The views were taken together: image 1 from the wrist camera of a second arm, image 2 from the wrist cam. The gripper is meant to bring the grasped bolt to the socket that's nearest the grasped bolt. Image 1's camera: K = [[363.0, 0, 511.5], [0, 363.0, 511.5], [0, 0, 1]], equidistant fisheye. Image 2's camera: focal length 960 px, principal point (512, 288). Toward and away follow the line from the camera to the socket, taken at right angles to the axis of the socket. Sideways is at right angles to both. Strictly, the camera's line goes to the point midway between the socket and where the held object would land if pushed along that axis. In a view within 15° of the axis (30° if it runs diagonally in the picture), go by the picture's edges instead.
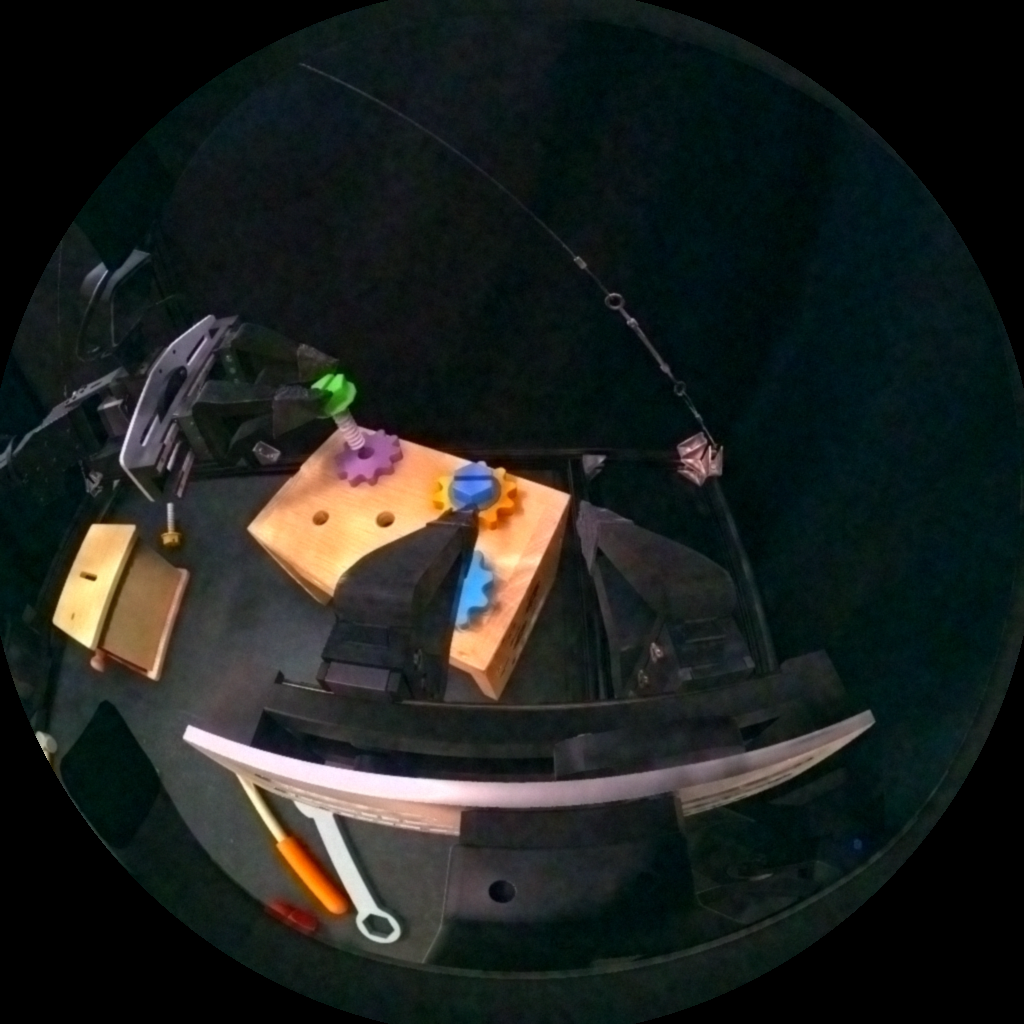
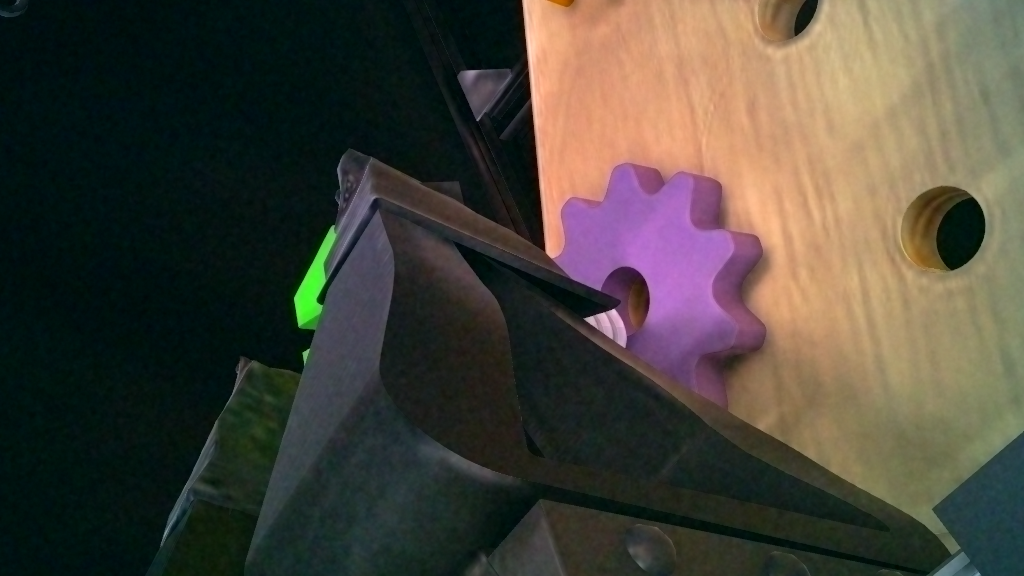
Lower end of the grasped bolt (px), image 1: (357, 445)
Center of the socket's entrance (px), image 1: (366, 452)
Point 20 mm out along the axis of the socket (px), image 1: (358, 432)
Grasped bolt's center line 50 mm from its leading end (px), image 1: (330, 396)
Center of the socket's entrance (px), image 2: (623, 301)
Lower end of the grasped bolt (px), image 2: (607, 334)
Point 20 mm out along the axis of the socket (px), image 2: (544, 294)
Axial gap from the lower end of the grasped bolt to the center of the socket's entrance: 5.2 mm
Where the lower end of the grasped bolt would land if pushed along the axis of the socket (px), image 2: (627, 335)
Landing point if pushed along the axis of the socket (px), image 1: (359, 450)
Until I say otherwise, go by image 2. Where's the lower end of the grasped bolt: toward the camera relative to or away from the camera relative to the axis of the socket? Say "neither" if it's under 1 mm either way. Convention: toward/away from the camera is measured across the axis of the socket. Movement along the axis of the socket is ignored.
Toward
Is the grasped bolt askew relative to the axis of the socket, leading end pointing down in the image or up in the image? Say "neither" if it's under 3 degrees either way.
neither
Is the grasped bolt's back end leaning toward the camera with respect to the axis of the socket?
Yes
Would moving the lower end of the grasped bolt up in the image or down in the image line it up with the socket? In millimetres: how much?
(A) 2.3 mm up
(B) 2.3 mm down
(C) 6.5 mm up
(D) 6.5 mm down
C
